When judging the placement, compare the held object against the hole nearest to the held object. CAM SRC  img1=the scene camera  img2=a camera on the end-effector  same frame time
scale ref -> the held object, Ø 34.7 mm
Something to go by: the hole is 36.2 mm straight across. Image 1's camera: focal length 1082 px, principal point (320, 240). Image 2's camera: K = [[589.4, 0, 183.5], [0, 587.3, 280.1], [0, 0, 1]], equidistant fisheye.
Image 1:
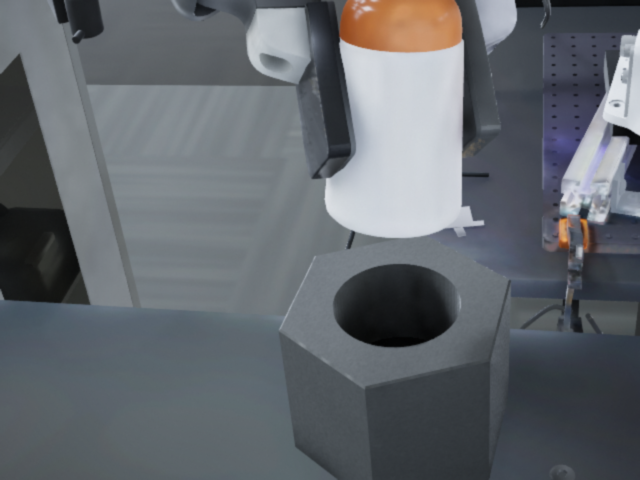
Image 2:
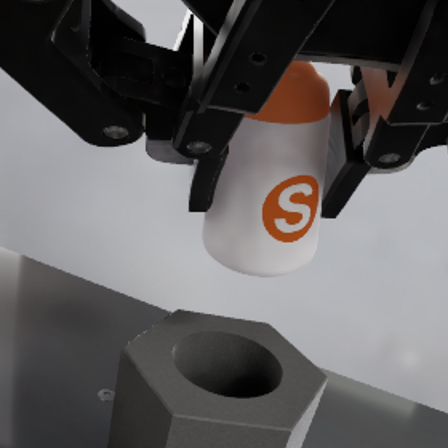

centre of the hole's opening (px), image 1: (396, 303)
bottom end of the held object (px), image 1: (392, 214)
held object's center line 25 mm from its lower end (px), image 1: (396, 121)
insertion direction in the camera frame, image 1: [0.09, 0.80, 0.60]
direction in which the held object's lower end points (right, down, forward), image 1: [-0.01, 0.90, 0.43]
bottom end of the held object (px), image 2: (258, 247)
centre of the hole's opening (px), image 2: (228, 362)
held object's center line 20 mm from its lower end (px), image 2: (265, 189)
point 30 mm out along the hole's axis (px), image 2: (249, 280)
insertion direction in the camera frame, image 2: [-0.17, 0.88, 0.45]
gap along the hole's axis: 37.4 mm
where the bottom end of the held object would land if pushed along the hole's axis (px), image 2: (232, 348)
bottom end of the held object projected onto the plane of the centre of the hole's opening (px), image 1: (398, 323)
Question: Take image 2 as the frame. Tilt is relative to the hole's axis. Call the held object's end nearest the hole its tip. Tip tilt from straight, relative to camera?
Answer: 12° away from the camera.
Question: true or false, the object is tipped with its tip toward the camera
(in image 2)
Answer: false
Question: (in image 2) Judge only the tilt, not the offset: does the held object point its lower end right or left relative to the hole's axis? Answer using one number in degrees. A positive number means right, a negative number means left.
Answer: 6
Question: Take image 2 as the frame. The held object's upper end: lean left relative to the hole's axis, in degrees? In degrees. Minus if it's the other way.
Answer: 6
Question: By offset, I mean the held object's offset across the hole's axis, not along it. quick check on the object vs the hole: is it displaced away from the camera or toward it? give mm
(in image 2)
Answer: away from the camera, 8.5 mm
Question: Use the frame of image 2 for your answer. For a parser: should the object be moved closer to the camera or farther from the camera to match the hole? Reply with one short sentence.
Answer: It should be moved closer to the camera.
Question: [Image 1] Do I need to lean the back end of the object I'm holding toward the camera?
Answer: Yes.
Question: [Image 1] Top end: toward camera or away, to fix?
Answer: toward
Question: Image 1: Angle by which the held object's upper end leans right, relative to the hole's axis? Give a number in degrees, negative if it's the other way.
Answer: 5
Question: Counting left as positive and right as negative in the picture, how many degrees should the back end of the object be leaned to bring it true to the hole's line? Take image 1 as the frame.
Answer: 5°
